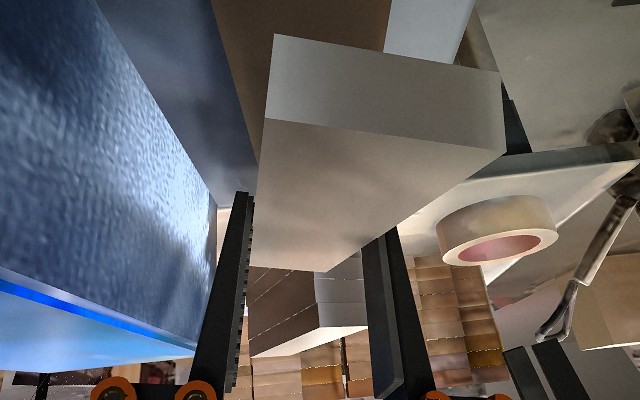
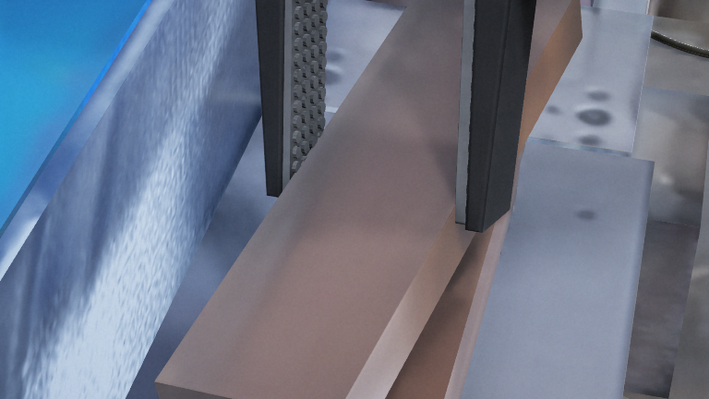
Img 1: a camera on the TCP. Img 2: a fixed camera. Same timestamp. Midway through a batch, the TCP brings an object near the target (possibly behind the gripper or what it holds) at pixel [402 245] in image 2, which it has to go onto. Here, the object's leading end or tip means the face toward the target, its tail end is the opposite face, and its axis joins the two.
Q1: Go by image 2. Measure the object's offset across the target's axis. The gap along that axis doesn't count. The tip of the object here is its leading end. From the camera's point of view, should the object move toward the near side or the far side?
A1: Toward the far side.
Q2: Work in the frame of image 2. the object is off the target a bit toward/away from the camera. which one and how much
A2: toward, 11.8 mm
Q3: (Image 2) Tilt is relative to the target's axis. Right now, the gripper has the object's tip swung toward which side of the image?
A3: Right
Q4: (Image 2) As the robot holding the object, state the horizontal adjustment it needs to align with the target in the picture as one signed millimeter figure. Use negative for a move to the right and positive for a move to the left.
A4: -2.2 mm
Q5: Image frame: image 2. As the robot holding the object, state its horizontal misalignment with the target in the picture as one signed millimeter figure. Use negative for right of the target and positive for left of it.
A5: +2.2 mm
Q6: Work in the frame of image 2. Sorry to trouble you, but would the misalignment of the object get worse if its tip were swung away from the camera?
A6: Yes
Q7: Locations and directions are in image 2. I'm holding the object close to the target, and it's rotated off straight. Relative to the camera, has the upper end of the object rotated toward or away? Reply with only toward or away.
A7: toward
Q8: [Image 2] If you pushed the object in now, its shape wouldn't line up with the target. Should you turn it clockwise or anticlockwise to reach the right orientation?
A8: Turn it anticlockwise.
